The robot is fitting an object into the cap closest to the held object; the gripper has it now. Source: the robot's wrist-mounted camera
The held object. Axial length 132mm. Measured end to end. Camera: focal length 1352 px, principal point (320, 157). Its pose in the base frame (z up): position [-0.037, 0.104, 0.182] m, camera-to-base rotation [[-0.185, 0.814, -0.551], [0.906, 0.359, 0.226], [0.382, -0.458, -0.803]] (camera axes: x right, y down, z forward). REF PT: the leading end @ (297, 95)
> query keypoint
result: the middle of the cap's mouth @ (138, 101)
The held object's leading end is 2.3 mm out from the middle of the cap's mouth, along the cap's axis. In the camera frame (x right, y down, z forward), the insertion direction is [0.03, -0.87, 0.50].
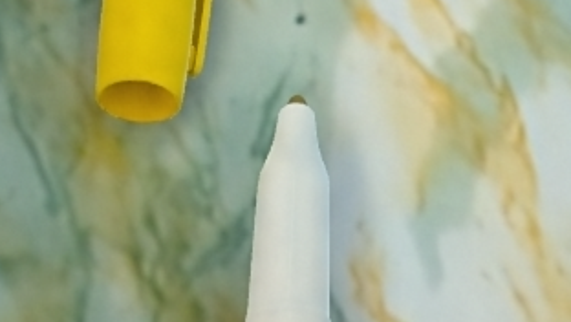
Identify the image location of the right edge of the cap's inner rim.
(176, 104)

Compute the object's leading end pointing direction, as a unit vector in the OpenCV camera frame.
[0.02, -0.84, 0.55]

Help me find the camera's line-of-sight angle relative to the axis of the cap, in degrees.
59 degrees

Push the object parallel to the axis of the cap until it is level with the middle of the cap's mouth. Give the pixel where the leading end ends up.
(298, 79)

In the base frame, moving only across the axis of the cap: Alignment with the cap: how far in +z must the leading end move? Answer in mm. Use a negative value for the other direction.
-12.9

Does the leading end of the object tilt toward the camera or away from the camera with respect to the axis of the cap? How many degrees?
Away, 3 degrees

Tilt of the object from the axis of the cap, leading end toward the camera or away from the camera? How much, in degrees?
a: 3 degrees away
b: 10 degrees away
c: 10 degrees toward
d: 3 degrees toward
a

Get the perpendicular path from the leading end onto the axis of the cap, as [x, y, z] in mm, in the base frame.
[2.7, -15.8, -12.9]

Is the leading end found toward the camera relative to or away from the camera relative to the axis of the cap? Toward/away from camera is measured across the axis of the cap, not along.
Toward

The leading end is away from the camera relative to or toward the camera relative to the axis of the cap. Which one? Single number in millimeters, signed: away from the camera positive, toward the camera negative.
-7.8

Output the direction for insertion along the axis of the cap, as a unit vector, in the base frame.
[-0.98, -0.18, 0.01]

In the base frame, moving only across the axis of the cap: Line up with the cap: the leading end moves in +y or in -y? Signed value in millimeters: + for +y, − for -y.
-15.8

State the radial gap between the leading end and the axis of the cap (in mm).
20.5 mm
